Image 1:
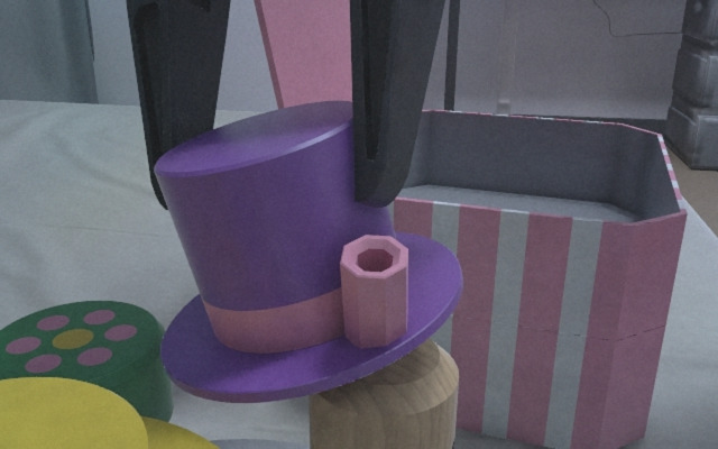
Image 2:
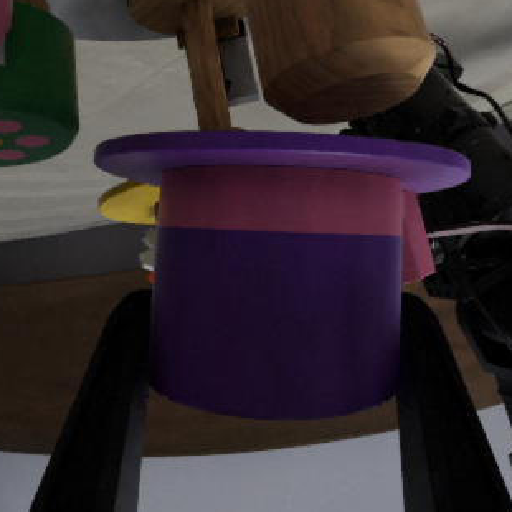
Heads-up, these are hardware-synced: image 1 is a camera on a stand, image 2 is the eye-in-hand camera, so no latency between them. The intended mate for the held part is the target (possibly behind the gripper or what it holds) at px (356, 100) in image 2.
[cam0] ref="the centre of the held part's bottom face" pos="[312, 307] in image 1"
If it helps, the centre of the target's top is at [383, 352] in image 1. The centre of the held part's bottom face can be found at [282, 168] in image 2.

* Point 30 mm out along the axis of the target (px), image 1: [386, 242]
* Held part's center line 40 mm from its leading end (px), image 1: [266, 157]
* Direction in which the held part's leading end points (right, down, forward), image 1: [0.25, 0.90, 0.35]
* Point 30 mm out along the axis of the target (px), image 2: [392, 239]
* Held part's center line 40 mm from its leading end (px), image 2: [273, 360]
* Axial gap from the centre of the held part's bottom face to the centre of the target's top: 10.3 mm
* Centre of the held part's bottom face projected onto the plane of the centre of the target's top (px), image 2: [272, 122]
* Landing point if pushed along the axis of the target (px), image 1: [313, 343]
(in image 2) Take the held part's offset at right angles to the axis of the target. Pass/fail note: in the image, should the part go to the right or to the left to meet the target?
To the right
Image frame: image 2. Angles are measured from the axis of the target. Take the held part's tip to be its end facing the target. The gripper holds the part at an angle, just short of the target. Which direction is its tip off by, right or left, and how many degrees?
Right, 14 degrees
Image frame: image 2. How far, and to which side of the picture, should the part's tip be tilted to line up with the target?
14° to the left
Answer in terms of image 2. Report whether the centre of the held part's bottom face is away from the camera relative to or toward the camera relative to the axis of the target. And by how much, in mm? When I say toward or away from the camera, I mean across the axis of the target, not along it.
Away, 0.7 mm
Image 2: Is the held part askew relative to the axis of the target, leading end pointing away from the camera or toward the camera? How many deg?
Toward, 3°
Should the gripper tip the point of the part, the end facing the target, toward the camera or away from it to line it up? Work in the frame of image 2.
Away from it
